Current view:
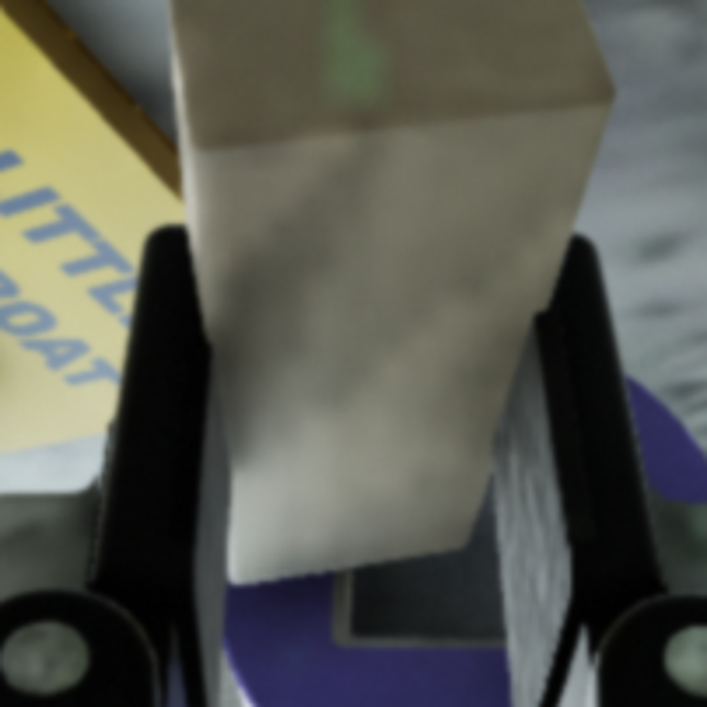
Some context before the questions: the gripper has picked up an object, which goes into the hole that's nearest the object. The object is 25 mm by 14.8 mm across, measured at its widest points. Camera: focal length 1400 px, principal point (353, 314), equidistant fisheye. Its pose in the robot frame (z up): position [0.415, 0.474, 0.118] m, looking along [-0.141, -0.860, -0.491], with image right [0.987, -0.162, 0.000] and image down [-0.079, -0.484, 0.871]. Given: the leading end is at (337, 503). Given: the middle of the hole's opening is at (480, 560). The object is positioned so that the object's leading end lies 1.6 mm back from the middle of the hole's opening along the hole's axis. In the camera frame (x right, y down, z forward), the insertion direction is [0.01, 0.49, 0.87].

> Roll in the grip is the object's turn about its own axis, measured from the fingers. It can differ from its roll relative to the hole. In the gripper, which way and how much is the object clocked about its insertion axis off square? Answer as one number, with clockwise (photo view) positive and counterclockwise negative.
-11.3°
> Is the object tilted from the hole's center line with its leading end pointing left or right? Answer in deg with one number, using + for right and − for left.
-3.3
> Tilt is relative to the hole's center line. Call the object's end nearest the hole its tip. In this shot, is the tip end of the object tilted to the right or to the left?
It's tilted to the left.
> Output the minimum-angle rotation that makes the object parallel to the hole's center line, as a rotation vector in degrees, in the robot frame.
[0, 0, 3]
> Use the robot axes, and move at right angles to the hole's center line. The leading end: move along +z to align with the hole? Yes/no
yes
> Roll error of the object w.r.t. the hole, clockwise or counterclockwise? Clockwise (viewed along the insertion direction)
counterclockwise
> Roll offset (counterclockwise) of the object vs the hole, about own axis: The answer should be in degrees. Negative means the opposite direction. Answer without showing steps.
12.2
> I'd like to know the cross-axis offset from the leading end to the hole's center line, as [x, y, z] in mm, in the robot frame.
[14.7, -2.3, 5.8]
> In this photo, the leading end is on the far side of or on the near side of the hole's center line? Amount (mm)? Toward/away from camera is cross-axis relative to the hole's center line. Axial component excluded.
4.5 mm to the far side
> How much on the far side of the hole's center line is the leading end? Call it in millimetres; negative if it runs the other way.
4.5
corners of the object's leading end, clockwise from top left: (209, 458), (438, 423), (468, 549), (230, 588)
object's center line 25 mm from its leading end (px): (348, 398)
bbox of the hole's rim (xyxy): [346, 482, 613, 639]
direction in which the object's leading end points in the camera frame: [-0.05, 0.50, 0.87]
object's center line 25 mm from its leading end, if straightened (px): (332, 400)
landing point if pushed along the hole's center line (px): (337, 509)
